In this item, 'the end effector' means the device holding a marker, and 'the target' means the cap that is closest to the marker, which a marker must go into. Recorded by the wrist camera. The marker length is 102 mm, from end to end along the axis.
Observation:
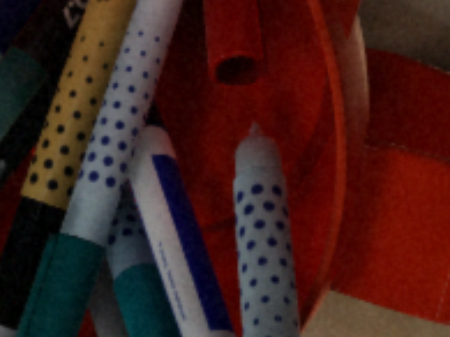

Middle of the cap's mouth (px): [237, 71]
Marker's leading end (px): [255, 122]
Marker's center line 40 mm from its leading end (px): [268, 293]
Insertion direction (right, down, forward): [-0.01, -0.90, 0.43]
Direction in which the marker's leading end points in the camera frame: [0.02, -0.88, 0.48]
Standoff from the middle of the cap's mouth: 15 mm
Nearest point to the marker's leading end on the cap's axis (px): [243, 131]
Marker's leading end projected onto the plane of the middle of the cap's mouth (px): [248, 61]

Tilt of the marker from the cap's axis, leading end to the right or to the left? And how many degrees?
Right, 1 deg

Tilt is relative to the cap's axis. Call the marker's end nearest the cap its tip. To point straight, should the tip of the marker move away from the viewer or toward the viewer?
toward

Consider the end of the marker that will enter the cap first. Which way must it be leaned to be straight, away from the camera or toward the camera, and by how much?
Toward the camera, 4°

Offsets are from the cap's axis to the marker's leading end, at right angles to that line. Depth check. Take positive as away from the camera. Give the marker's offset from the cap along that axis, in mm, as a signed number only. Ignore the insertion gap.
-3

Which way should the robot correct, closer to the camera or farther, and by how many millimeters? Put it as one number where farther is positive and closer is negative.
+3 mm

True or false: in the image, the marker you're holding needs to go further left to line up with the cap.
True
